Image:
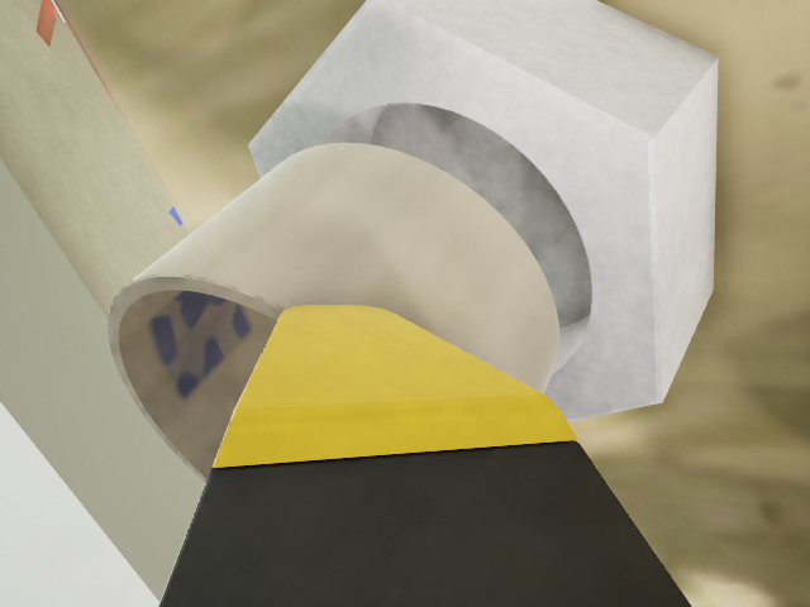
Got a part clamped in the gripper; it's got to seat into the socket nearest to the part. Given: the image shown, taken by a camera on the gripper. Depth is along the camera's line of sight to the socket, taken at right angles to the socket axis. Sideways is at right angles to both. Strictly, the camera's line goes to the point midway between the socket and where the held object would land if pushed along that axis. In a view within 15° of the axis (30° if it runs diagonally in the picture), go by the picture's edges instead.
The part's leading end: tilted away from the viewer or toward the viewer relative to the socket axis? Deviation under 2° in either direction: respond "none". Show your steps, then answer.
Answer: If it were straight, the part would be seen about 51° from end-on
It's seen about 50° from end-on
Its rear end leans 51 - 50 = 1° toward the viewer, so its leading end points away from the viewer
Answer: none
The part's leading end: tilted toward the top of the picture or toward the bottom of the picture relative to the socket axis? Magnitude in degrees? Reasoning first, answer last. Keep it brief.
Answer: Leading end at x=392, y=300
10 mm back along its center line: x=372, y=326
If it were straight, that would be at x=368, y=323
The difference has a component of 4.6 px toward the bottom of the picture
At about 4.29 px/mm, that's 4.6 / 4.29 = 1.1 mm
Its rear end leans asin(1.1 / 10) = 6° that way, so its leading end points toward the top of the picture
Answer: Up, 6°
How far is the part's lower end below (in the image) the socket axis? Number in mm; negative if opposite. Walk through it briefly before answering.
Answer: Leading end at x=392, y=300, socket at x=434, y=262
Gap along the axis ≈ 19.1 mm
Pushed straight in, it lands at x=433, y=261
Its miss has a component of 1.6 px toward the top of the picture
Scale that way ≈ 3.81 px/mm
Offset = 1.6 / 3.81 = 0.4 mm
Answer: -0.4
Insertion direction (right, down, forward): [0.55, -0.54, 0.64]
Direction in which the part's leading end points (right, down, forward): [0.46, -0.60, 0.65]
